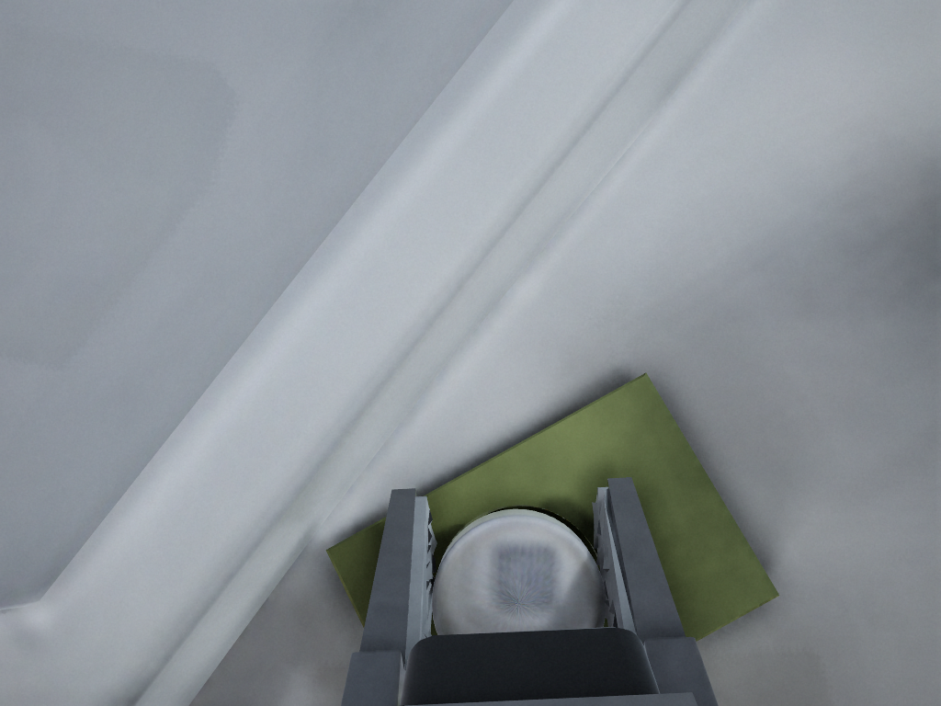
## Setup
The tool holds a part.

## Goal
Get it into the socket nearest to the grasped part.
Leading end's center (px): (517, 591)
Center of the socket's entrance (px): (520, 590)
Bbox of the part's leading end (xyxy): [435, 508, 599, 676]
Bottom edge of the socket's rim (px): (520, 680)
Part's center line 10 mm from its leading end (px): (518, 600)
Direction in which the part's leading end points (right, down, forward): [0.03, 0.11, 0.99]
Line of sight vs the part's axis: 8°
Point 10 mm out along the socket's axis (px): (517, 594)
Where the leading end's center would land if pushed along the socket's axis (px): (519, 589)
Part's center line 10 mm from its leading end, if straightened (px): (514, 595)
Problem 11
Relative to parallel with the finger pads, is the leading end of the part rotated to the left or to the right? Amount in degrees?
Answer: 0°
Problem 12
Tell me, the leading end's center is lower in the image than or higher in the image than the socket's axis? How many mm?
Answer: Higher, 0.3 mm
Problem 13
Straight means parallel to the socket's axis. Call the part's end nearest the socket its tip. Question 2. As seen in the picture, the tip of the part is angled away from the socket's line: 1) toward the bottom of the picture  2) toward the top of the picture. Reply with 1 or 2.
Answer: 2
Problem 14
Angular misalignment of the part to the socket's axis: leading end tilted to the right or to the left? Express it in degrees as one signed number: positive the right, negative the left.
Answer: -4
